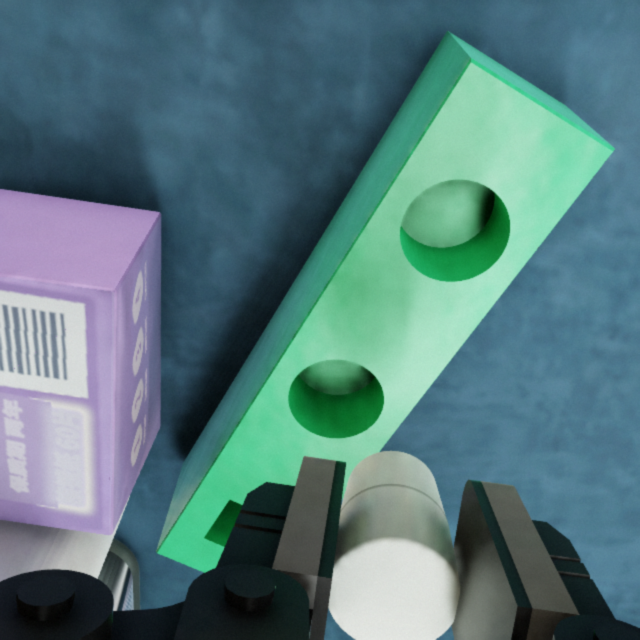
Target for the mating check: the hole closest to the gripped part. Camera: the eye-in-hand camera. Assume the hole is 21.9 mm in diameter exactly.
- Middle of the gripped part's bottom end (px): (391, 489)
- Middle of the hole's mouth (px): (336, 400)
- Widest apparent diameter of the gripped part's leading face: 90 px
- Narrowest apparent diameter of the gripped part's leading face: 78 px
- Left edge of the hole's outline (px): (288, 400)
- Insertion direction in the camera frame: [0.04, -0.48, 0.88]
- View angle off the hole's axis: 35°
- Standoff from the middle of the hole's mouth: 32.4 mm
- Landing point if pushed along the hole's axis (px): (384, 391)
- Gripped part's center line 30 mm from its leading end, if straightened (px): (401, 624)
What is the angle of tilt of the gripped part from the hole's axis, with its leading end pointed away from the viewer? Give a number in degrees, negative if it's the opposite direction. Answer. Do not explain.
10
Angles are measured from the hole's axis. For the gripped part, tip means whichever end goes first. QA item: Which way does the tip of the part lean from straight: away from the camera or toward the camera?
The tip leans 10° away from the camera.
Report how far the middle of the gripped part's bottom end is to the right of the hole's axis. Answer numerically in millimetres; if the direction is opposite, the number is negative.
11.1
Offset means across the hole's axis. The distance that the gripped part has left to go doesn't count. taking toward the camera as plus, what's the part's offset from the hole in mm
+2.3 mm
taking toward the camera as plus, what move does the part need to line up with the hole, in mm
-2.3 mm
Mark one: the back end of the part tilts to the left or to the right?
left
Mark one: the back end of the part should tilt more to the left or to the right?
right
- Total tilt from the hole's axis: 11°
